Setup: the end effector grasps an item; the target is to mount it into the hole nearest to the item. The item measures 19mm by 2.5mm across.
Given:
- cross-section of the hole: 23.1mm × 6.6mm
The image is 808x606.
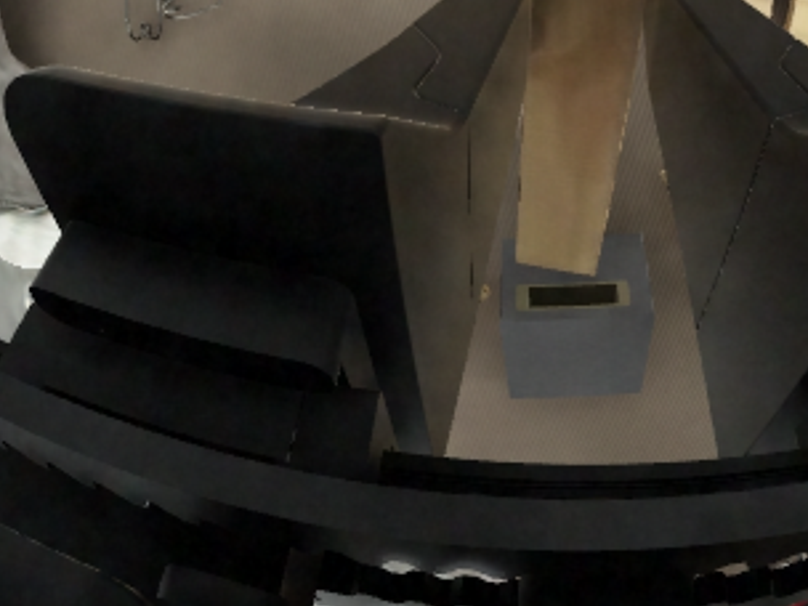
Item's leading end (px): (556, 265)
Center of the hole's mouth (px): (572, 295)
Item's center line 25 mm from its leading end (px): (563, 206)
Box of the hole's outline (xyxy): [527, 283, 619, 307]
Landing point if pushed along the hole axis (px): (556, 302)
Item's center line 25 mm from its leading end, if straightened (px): (554, 197)

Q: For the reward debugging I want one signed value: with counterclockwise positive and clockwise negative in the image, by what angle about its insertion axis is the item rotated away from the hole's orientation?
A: -12°

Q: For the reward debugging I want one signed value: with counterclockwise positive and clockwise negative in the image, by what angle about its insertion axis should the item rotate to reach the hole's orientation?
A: 12°

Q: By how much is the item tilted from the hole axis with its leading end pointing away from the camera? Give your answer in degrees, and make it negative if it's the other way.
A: +5

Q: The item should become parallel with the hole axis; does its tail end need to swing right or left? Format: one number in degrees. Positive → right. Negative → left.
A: -4

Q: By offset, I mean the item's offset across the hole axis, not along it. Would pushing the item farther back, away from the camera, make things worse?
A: No
